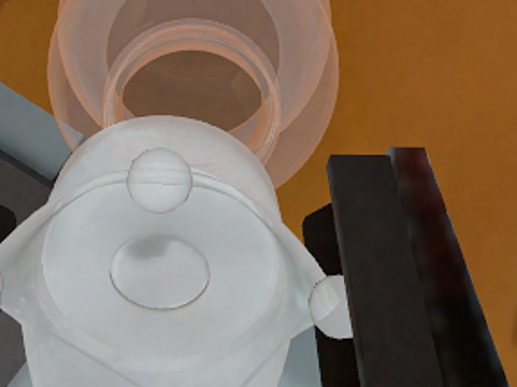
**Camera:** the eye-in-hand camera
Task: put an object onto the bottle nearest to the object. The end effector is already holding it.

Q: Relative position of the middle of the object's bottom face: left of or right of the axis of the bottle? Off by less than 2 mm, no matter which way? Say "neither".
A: left

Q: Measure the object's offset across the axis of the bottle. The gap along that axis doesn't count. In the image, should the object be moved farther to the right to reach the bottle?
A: Yes

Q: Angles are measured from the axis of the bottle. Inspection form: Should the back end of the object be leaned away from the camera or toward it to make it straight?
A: The back end should be leaned 5.1° toward the camera.

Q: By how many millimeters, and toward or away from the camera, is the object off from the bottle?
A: 8 mm away from the camera.

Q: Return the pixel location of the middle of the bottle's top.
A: (189, 125)

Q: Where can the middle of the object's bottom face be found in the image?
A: (164, 218)

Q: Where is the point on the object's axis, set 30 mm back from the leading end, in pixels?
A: (152, 350)

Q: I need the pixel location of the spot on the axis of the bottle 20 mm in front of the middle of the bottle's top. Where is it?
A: (188, 163)

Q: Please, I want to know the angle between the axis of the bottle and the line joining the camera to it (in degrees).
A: 19.7°

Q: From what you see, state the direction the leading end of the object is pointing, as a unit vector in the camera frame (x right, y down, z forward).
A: [0.03, -0.41, 0.91]

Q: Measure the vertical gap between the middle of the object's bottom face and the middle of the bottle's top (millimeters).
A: 26 mm

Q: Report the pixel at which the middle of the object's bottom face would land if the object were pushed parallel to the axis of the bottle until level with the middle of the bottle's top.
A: (170, 158)

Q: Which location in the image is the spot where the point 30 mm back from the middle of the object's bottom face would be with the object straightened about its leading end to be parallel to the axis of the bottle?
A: (152, 334)
